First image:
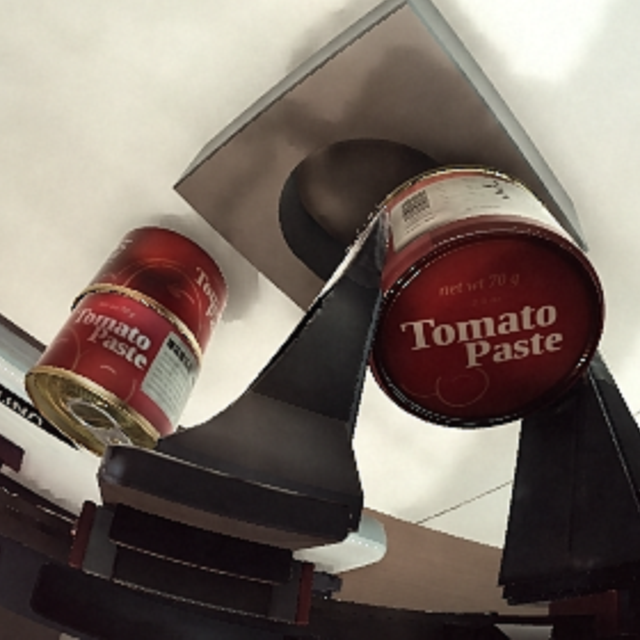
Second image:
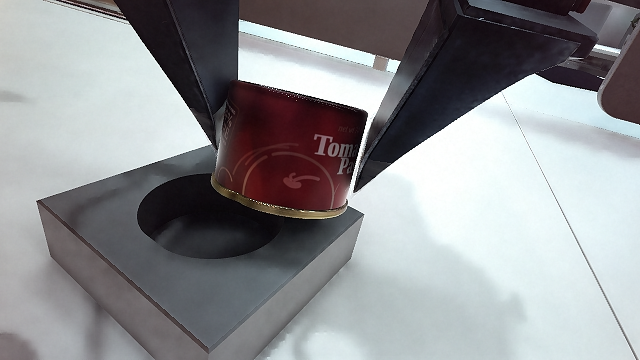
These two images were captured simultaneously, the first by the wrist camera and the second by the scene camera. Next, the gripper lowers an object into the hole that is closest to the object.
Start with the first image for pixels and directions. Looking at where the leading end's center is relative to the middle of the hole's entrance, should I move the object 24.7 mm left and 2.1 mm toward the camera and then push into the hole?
No. Swing the object's rear end 7° left and 15° away from the camera, pivoting on its leading end. Then make that move, and guide it straight in.
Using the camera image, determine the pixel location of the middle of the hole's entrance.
(373, 226)
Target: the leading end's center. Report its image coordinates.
(459, 260)
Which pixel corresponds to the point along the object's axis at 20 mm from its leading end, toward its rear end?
(473, 296)
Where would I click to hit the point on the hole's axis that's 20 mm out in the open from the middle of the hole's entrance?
(364, 272)
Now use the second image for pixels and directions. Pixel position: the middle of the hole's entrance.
(215, 209)
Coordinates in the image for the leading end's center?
(280, 192)
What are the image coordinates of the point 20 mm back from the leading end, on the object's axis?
(290, 143)
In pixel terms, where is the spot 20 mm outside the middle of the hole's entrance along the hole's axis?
(217, 165)
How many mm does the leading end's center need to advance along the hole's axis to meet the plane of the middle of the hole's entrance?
9.8 mm
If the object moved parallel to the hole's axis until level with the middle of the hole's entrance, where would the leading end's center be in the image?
(277, 211)
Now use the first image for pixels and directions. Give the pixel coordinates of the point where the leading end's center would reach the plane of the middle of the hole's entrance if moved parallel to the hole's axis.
(459, 238)
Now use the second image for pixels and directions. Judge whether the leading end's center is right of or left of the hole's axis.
right
